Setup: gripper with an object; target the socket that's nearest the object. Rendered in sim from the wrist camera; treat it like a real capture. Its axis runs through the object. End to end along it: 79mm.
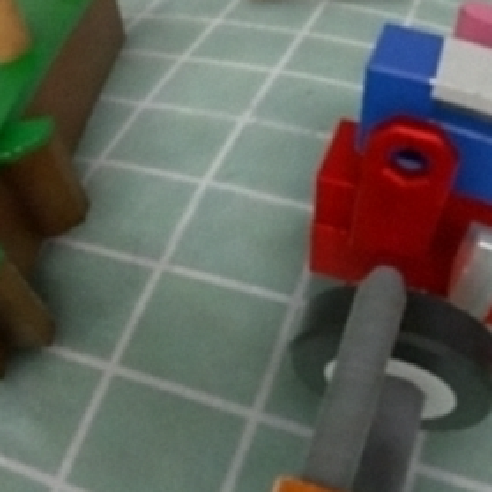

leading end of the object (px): (388, 272)
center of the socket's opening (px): (407, 167)
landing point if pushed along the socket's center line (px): (417, 160)
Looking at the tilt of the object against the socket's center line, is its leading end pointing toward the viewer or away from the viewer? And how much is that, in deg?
toward, 9.1°
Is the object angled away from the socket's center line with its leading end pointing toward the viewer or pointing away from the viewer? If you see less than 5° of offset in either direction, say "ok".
toward
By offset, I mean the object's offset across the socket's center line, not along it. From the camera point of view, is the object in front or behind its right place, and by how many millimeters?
In front, 2.6 mm
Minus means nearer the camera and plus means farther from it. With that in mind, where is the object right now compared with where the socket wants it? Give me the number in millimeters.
-2.6 mm
